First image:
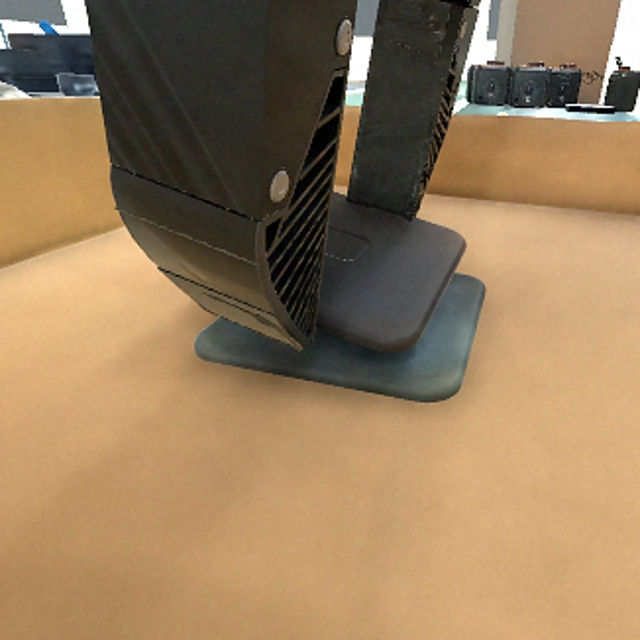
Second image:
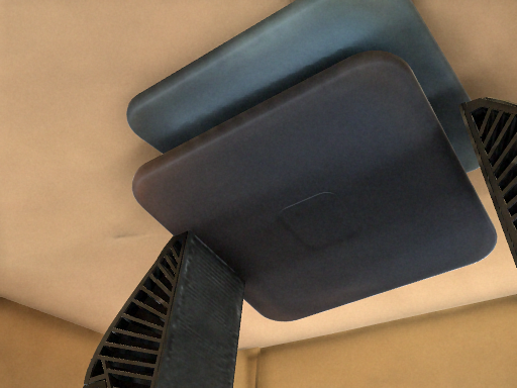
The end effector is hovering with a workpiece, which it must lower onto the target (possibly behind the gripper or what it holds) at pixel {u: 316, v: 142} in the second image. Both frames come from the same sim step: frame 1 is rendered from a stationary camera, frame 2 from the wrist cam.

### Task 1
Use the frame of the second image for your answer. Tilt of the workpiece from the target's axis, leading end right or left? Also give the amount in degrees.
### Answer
0°
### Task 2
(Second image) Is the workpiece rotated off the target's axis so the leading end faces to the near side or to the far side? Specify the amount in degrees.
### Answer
far side, 12°
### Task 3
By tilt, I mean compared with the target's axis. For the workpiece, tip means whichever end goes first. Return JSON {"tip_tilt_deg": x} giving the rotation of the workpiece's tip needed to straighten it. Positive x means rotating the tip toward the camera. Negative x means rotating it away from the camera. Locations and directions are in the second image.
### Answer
{"tip_tilt_deg": 12}
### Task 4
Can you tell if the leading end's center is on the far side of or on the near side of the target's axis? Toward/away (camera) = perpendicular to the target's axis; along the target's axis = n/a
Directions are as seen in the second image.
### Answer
far side
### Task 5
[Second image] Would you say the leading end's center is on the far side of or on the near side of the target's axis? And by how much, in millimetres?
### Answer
far side, 12 mm
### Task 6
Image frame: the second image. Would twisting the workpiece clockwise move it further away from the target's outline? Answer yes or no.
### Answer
Yes
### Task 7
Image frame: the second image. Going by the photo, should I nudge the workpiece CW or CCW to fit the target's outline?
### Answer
Nudge it 3° CCW.
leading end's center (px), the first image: (335, 251)
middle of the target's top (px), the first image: (359, 304)
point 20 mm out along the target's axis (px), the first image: (358, 244)
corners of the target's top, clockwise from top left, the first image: (176, 346), (304, 250), (488, 274), (457, 398)
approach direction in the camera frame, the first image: [-0.04, 0.89, 0.46]
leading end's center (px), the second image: (318, 213)
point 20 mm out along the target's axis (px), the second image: (320, 207)
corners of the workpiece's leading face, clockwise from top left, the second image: (117, 177), (393, 33), (505, 246), (274, 321)
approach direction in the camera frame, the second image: [0.01, -0.83, 0.56]
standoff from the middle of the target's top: 14 mm
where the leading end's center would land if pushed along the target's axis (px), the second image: (316, 169)
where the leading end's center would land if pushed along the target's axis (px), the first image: (337, 291)
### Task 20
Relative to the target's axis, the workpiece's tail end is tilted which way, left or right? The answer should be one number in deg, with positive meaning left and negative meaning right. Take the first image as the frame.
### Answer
-8
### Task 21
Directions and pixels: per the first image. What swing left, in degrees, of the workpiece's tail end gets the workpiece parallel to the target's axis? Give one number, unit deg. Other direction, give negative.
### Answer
8
